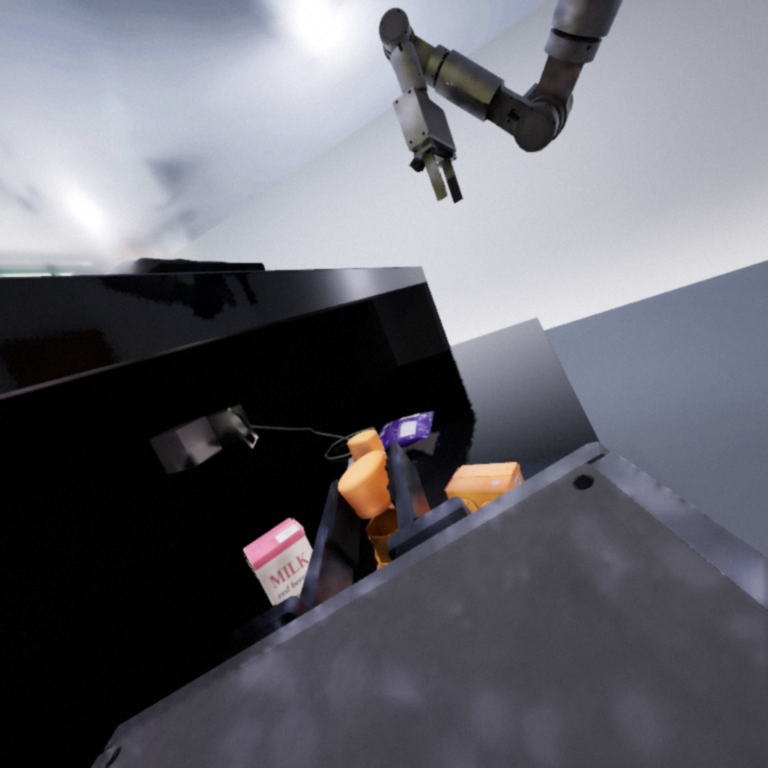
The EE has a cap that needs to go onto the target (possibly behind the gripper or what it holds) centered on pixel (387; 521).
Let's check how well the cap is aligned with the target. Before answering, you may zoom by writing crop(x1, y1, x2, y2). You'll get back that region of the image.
crop(300, 450, 430, 580)
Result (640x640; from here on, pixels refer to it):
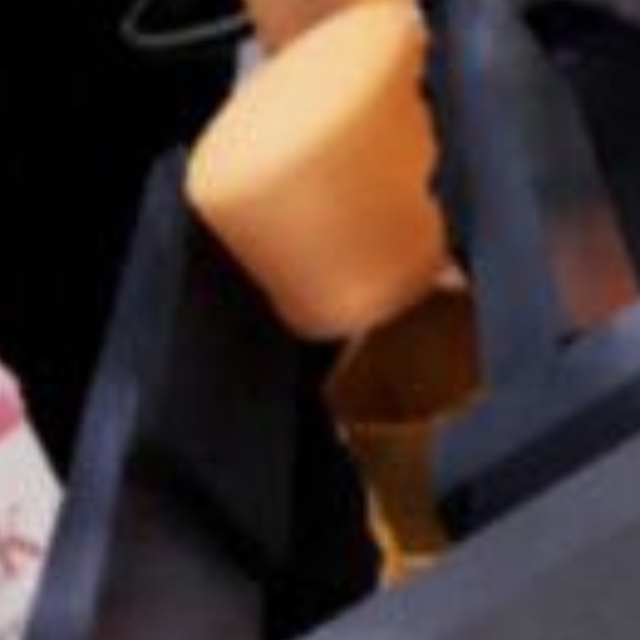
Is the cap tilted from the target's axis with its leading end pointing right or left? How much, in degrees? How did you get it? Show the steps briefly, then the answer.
Leading end at (401, 223)
10 mm back along its center line: (344, 156)
If it were straight, that would be at (366, 143)
The difference has a component of 24.9 px left
At about 9.52 px/mm, that's 24.9 / 9.52 = 2.6 mm
Its rear end leans asin(2.6 / 10) = 15° that way, so its leading end points right
Final answer: 15° right
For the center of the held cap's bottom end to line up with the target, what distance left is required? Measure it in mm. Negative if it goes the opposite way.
2.7
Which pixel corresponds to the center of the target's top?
(429, 351)
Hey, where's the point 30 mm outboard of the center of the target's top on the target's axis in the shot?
(323, 108)
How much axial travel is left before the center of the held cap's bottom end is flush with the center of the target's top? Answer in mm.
13.3 mm
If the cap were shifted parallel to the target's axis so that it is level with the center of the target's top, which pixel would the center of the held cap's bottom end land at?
(446, 328)
